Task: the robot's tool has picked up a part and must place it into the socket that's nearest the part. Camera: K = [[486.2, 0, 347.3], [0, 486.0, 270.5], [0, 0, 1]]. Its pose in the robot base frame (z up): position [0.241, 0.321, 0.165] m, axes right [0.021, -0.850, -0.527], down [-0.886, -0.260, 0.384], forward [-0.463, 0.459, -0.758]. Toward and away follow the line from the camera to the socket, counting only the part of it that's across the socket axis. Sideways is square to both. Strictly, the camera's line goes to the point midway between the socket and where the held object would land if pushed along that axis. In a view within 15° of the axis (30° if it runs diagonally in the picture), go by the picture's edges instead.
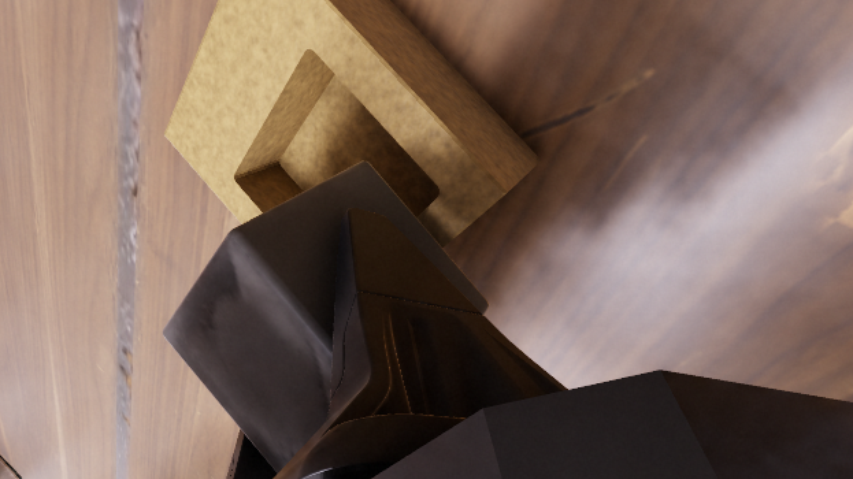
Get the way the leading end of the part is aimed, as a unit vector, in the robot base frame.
[0.07, -0.02, -1.00]
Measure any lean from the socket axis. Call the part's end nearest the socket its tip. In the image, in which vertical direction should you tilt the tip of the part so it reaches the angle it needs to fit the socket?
Down
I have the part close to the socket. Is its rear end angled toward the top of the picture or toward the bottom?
Bottom
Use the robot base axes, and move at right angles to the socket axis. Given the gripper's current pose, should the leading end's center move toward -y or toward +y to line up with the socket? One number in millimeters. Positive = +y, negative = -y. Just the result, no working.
23
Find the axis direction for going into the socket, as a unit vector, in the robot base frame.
[0.00, 0.00, -1.00]
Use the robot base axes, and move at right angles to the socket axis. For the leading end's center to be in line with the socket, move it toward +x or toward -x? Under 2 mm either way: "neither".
+x
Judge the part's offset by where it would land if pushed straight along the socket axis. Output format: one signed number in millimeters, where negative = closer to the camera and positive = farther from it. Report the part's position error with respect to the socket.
-3
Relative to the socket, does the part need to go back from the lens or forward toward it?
Back from the lens, 3 mm.
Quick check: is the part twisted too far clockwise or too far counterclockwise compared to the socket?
clockwise
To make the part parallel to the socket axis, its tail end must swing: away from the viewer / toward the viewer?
Toward
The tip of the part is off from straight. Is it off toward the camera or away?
toward
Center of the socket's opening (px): [323, 183]
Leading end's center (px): [374, 275]
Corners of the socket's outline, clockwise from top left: [308, 45], [443, 191], [335, 296], [232, 177]
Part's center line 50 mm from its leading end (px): [269, 367]
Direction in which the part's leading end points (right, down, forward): [0.55, -0.44, 0.71]
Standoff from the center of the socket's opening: 6 mm
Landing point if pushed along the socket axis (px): [383, 268]
